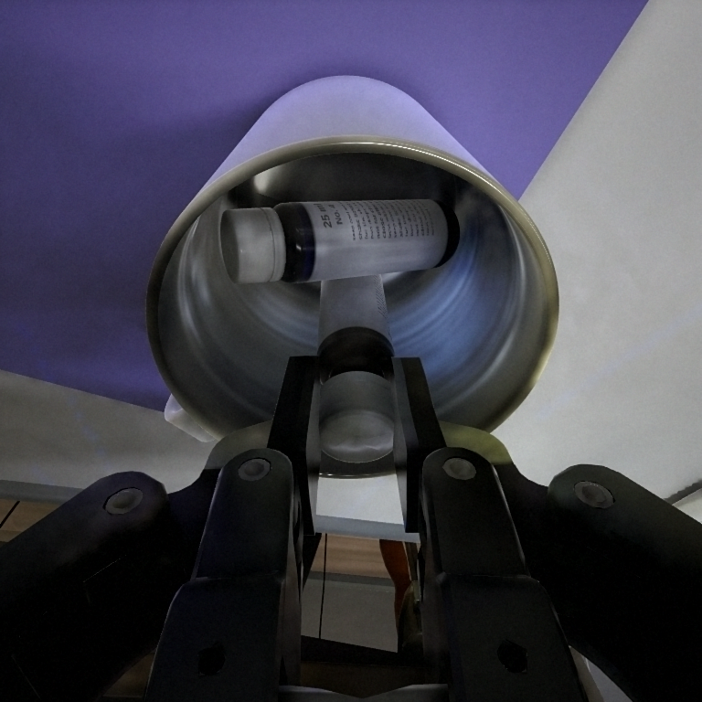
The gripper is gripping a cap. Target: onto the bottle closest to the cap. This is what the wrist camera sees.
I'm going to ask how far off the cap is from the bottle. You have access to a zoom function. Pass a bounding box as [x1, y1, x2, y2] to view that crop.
[290, 340, 410, 460]
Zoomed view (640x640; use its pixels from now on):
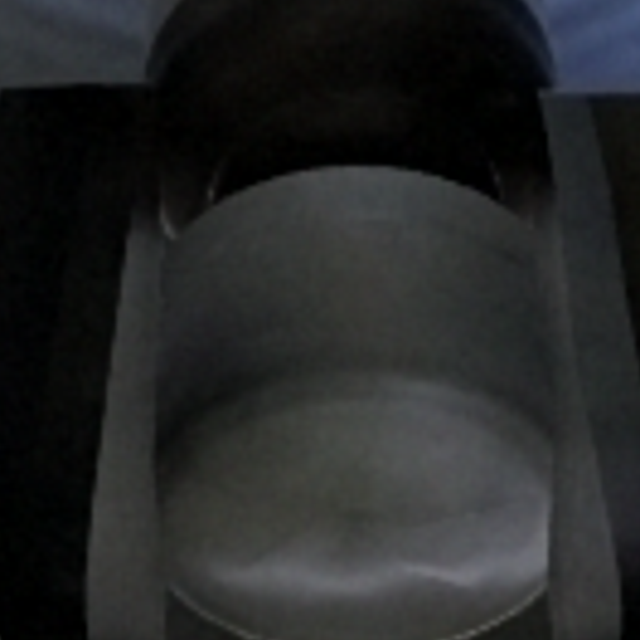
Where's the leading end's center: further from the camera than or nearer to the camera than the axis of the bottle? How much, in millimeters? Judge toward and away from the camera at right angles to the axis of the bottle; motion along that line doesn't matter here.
nearer, 1.5 mm
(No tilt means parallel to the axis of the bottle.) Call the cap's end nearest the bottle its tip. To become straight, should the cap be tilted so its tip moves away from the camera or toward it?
It should be tilted so its tip moves away from the camera.
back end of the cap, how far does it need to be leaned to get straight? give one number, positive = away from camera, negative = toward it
-3°
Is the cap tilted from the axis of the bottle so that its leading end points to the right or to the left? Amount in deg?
right, 1 deg
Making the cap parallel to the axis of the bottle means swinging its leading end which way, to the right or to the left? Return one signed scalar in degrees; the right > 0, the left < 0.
-1
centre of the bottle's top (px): (357, 265)
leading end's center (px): (355, 315)
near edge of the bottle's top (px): (351, 146)
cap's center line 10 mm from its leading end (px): (358, 470)
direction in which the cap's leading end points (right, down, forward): [0.00, -0.65, 0.76]
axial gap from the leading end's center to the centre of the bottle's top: 5.5 mm
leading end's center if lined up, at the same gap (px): (361, 337)
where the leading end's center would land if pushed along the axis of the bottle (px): (352, 243)
